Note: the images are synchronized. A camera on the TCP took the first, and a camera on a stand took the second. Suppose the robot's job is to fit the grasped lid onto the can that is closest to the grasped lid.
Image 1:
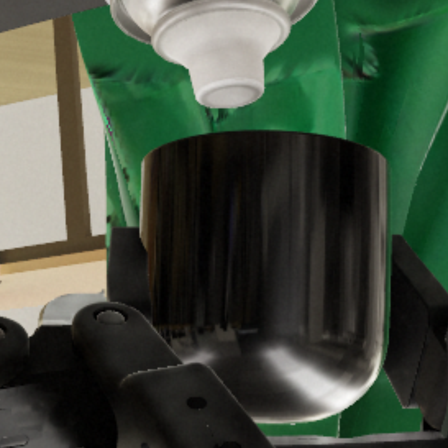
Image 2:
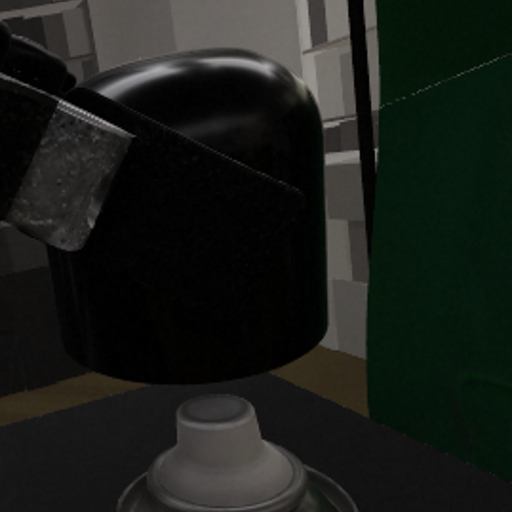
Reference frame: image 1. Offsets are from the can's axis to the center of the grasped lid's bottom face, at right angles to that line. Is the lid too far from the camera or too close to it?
Too close to the camera, by 1.4 mm.
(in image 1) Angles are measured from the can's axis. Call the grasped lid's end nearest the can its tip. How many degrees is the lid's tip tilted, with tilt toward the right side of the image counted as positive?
8°
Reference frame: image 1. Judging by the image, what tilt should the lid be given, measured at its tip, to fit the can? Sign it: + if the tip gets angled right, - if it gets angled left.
-8°
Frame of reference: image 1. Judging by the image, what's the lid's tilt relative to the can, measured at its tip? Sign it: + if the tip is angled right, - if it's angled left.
8°
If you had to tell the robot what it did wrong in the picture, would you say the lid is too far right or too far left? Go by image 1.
I'd say it's too far right.
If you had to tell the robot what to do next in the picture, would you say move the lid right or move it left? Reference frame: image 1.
I'd say move it left.
